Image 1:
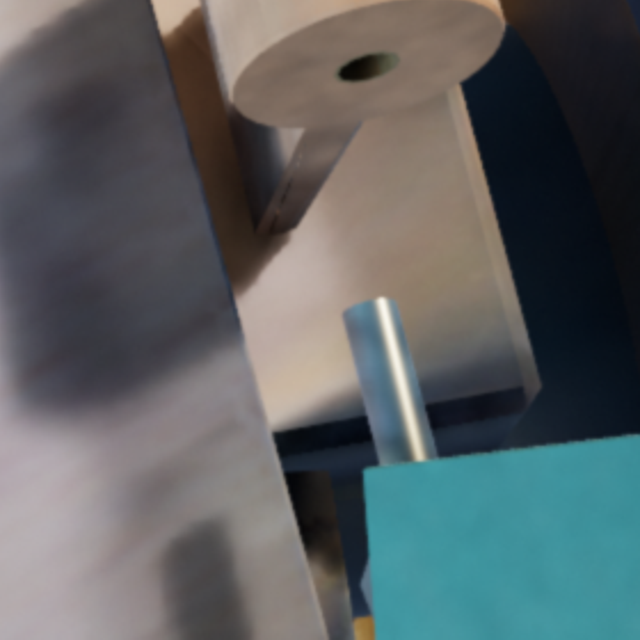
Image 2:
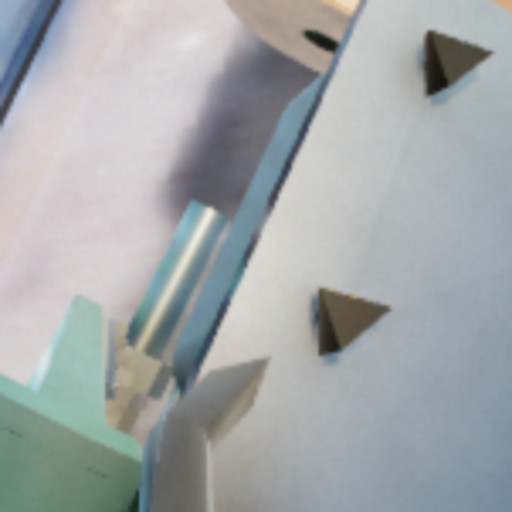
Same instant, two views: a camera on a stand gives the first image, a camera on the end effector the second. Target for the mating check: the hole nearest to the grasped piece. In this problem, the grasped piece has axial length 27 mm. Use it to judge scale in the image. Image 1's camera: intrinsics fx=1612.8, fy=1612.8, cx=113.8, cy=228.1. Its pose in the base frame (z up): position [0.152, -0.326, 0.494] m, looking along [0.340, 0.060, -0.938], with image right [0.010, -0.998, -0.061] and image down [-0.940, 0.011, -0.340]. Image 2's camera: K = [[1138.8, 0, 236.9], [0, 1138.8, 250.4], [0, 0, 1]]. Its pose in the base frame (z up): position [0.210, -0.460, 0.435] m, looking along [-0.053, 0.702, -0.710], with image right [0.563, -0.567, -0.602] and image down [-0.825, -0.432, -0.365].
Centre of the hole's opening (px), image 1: (367, 67)
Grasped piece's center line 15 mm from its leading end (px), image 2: (162, 305)
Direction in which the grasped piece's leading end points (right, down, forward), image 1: [-0.19, -0.92, 0.34]
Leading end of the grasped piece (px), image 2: (209, 210)
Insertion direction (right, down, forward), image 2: [0.44, -0.89, 0.09]
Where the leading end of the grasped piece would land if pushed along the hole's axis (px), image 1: (310, 81)
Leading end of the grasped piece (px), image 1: (368, 308)
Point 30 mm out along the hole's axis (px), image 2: (229, 235)
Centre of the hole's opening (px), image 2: (324, 42)
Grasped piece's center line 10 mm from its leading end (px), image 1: (392, 396)
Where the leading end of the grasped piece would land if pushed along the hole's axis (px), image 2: (294, 38)
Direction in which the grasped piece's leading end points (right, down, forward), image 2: [0.44, -0.90, 0.09]
